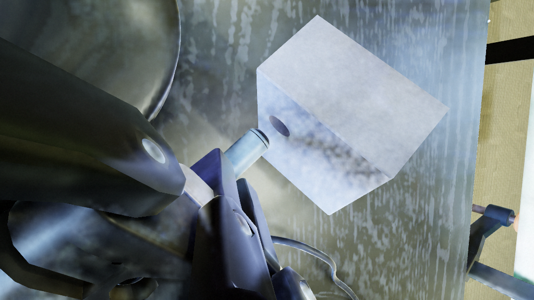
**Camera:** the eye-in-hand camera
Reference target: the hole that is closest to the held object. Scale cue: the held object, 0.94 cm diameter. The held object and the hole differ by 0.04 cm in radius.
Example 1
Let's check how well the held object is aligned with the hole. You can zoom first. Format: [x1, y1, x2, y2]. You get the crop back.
[220, 70, 320, 170]
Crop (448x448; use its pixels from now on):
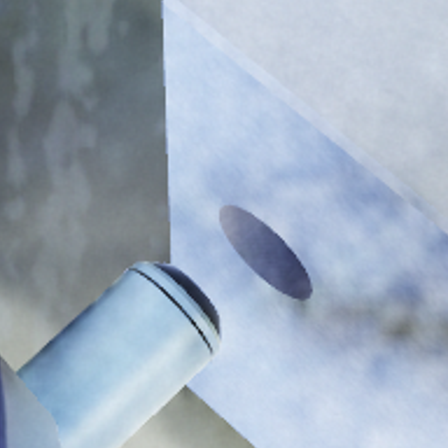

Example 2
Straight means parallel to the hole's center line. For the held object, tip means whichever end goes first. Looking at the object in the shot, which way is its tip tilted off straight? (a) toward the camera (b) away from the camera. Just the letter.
a

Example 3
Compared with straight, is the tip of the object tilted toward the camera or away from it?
The tip is tilted 3° toward the camera.

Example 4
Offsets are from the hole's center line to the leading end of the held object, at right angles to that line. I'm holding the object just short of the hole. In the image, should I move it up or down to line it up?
down

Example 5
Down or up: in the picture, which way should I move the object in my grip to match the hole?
down

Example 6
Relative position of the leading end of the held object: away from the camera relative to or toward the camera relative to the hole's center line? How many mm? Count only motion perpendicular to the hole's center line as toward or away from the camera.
Toward, 4.3 mm

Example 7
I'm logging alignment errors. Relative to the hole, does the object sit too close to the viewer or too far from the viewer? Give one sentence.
It sits too close to the viewer.
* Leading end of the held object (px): (196, 290)
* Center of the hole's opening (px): (264, 253)
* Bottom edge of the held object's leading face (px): (234, 330)
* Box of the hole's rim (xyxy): [218, 205, 312, 299]
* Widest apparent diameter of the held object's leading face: 111 px
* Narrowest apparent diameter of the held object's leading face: 26 px
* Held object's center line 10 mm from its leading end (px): (99, 379)
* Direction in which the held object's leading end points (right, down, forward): [0.71, -0.67, 0.21]
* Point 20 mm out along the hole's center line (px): (88, 427)

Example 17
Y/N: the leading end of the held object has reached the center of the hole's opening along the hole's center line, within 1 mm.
No
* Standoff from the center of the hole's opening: 7.5 mm
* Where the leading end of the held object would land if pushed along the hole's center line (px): (263, 224)
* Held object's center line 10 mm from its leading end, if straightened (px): (102, 381)
